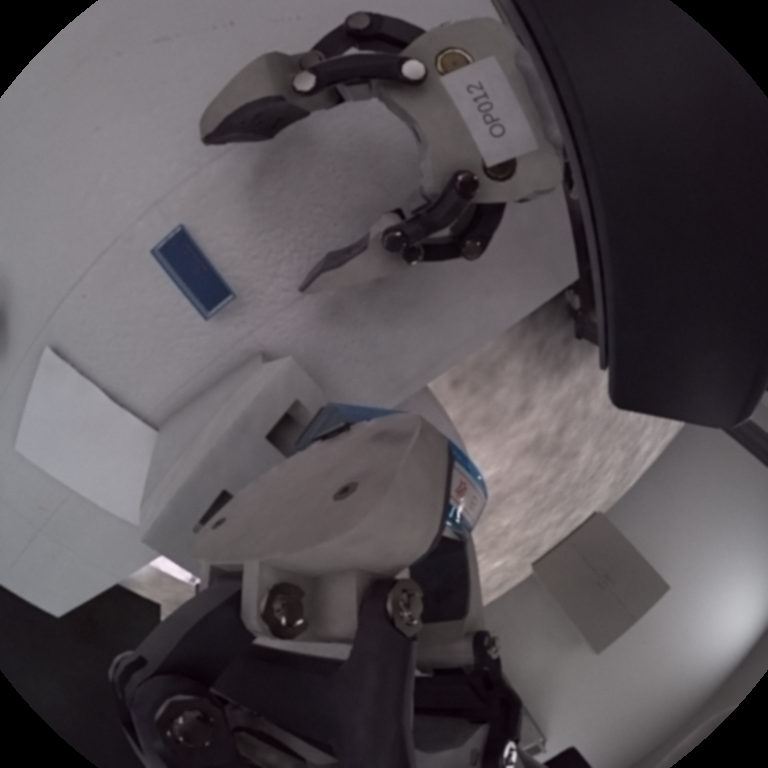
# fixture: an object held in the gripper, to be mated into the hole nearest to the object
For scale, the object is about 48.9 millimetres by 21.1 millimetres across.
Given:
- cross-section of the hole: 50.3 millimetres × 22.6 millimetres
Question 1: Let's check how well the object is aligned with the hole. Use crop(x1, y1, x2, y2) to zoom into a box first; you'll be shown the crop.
crop(190, 220, 540, 570)
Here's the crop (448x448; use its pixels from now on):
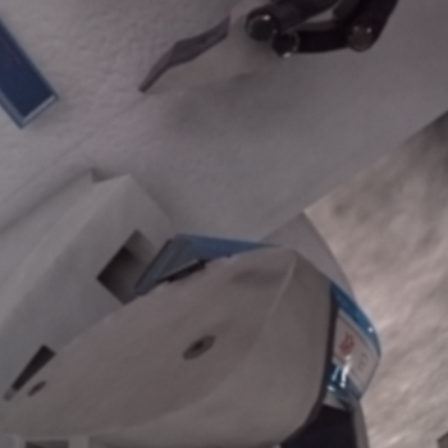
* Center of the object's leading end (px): (204, 308)
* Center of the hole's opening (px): (164, 299)
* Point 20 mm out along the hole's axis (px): (196, 308)
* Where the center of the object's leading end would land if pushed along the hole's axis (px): (164, 297)
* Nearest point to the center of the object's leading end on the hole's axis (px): (204, 310)
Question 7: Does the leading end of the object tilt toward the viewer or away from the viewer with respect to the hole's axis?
Away
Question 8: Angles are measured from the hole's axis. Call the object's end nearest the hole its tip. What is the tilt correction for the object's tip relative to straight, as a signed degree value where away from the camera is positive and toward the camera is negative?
-4°
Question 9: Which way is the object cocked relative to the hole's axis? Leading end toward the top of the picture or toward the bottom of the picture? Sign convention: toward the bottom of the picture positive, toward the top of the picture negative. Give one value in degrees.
-1
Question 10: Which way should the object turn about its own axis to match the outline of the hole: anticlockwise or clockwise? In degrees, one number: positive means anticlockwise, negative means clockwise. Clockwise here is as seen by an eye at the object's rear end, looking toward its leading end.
-4
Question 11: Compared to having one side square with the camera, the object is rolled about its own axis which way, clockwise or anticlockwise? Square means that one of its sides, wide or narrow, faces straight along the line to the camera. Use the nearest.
Clockwise
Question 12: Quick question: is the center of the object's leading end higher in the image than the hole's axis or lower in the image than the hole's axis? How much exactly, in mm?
Higher, 1 mm
